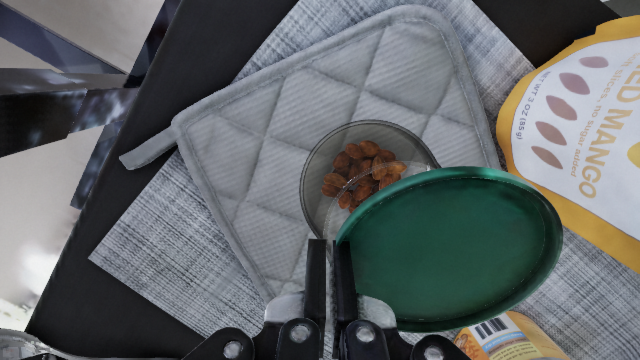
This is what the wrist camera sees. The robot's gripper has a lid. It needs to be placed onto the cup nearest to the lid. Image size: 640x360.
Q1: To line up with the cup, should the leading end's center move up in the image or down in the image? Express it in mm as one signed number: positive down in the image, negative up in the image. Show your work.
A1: Leading end at (438, 257), cup at (398, 234)
Gap along the axis ≈ 21.2 mm
Pushed straight on, it lands at (422, 236)
Its miss has a component of 2.9 px down in the image
Scale that way ≈ 2.01 px/mm
Offset = 2.9 / 2.01 = 1.4 mm
Final answer: -1.4
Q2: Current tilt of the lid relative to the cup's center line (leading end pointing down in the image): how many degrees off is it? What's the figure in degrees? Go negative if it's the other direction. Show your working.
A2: Leading end at (438, 257)
10 mm back along its center line: (445, 277)
If it were straight, that would be at (448, 269)
The difference has a component of 8.7 px down in the image
At about 2.34 px/mm, that's 8.7 / 2.34 = 3.7 mm
Its back end leans asin(3.7 / 10) = 22° that way, so its leading end points up in the image
Final answer: -22
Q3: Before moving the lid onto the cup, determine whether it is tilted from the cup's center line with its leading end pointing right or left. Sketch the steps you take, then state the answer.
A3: Leading end at (438, 257)
10 mm back along its center line: (445, 277)
If it were straight, that would be at (448, 269)
The difference has a component of 1.1 px left
At about 2.53 px/mm, that's 1.1 / 2.53 = 0.4 mm
Its back end leans asin(0.4 / 10) = 2° that way, so its leading end points right
Final answer: Right
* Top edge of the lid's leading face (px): (464, 165)
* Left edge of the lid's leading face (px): (327, 256)
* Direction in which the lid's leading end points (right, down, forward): [-0.01, -0.60, 0.80]
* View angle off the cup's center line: 27°
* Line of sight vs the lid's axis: 51°
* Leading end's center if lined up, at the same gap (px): (411, 255)
